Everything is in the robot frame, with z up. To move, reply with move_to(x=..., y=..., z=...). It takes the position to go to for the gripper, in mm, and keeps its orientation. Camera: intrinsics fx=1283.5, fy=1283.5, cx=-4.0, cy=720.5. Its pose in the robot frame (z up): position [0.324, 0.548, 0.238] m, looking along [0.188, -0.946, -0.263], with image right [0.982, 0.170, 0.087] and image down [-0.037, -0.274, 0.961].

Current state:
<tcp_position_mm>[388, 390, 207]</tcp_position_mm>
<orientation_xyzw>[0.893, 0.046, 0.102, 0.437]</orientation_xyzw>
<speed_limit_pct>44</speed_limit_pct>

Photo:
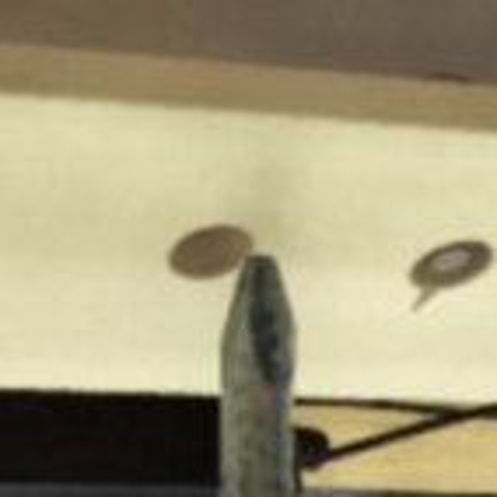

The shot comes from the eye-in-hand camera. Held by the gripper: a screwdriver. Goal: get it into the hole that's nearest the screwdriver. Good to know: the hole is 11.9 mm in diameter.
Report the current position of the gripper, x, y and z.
[388, 390, 207]
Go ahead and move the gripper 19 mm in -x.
move_to(x=369, y=390, z=207)
